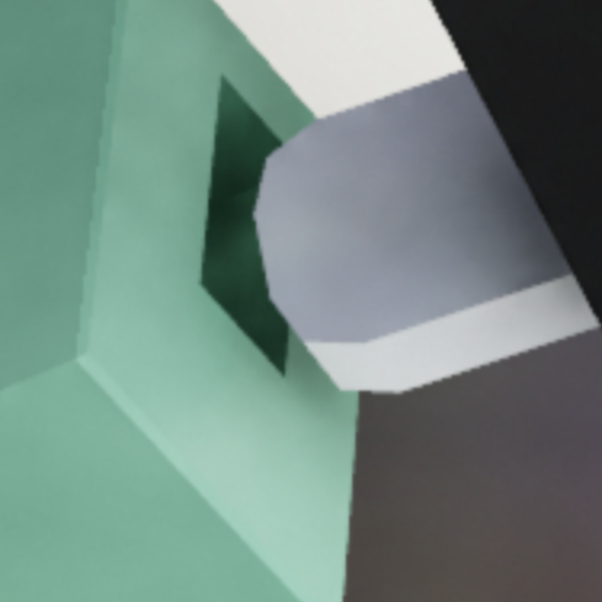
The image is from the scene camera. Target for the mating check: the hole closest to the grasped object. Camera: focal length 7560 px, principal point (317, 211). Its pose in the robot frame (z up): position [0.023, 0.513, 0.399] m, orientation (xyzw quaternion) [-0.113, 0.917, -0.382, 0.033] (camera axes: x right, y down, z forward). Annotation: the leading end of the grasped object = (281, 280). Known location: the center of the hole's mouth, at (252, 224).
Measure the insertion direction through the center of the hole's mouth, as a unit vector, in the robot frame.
[0.81, 0.15, -0.57]
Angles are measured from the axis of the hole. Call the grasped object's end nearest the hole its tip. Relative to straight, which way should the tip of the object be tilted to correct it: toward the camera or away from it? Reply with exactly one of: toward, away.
away
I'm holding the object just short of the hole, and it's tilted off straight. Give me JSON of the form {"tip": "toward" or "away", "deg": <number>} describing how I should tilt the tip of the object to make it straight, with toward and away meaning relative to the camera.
{"tip": "away", "deg": 13}
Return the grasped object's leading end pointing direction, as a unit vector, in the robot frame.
[0.88, 0.28, -0.39]
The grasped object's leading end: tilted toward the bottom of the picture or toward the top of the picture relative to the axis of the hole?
up
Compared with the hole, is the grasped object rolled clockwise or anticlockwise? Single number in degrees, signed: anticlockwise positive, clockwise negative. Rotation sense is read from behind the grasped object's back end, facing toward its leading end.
19
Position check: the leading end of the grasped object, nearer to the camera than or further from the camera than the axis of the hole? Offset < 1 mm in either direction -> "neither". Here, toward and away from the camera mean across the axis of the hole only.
nearer
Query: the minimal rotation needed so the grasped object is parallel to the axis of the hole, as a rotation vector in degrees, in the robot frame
[-6, 11, -6]
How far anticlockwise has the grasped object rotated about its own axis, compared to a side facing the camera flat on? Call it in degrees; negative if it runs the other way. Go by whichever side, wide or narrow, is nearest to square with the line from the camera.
-31
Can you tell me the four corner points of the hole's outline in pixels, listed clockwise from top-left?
(221, 73), (303, 166), (284, 377), (199, 284)
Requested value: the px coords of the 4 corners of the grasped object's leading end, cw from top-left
(244, 164), (282, 214), (318, 397), (280, 349)
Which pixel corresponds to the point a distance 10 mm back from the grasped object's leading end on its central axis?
(435, 229)
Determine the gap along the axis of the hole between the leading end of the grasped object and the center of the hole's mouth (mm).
2.8
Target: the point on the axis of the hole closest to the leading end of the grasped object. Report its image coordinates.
(291, 207)
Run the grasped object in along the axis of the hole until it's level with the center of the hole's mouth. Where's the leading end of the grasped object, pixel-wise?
(242, 297)
